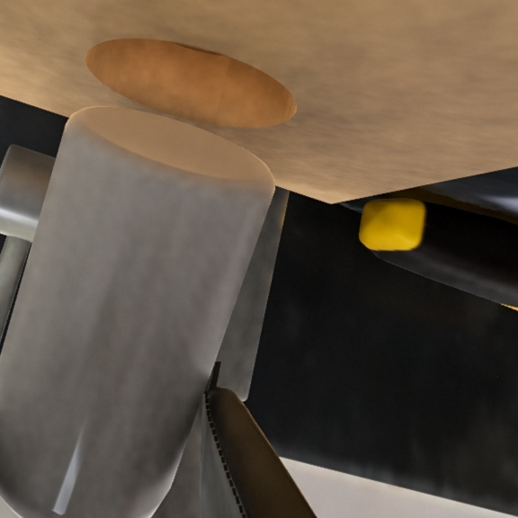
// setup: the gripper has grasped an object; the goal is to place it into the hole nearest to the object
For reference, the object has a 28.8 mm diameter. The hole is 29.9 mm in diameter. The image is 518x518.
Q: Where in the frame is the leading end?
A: [174, 139]

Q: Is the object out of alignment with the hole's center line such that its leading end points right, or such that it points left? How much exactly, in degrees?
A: Right, 3°

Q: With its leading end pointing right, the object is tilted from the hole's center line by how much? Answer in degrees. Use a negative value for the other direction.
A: 3

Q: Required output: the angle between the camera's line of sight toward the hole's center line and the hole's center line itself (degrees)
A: 71°

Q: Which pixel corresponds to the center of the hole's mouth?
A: [188, 87]

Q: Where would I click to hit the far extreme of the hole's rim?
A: [180, 117]

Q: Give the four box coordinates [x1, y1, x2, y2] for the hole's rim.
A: [85, 38, 296, 127]

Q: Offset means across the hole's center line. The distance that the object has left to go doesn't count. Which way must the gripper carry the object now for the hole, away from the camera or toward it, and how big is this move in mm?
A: Away from the camera, 2.1 mm.

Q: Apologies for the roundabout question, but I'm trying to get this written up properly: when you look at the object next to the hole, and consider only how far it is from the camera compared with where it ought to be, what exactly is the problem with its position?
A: It's too close to the camera

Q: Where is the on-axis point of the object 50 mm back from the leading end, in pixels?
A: [74, 455]

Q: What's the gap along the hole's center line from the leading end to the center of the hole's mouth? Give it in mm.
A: 8.3 mm

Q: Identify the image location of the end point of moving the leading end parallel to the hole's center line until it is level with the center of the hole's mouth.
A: [189, 82]

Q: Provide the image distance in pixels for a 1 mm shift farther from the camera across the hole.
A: 2.4

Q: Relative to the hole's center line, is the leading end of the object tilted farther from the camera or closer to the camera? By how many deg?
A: Closer, 29°

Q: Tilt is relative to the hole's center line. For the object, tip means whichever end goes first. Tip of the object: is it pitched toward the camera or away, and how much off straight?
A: Toward, 29°
